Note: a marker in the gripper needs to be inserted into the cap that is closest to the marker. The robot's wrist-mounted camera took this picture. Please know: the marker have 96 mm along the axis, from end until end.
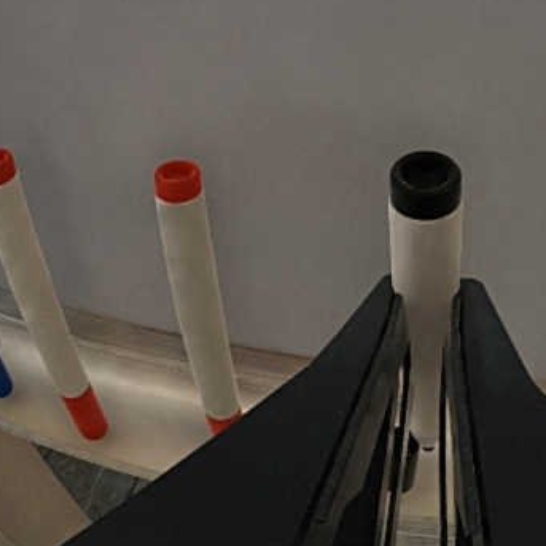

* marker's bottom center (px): (428, 449)

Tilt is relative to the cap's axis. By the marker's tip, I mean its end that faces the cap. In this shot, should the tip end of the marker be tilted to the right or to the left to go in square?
It should be tilted to the left.

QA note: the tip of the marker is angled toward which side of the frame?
Right
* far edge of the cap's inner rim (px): (402, 428)
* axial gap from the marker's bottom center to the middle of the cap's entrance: 3 mm

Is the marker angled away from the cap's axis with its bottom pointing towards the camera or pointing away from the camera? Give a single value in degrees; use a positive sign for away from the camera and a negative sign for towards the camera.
10
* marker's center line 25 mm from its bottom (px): (427, 408)
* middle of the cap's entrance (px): (400, 441)

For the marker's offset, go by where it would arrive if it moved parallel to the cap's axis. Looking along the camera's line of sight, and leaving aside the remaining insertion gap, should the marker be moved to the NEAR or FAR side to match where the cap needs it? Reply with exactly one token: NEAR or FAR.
FAR

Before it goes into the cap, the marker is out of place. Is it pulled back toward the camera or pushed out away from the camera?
Pulled back
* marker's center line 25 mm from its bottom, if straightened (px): (436, 393)
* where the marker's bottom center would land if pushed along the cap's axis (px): (427, 454)
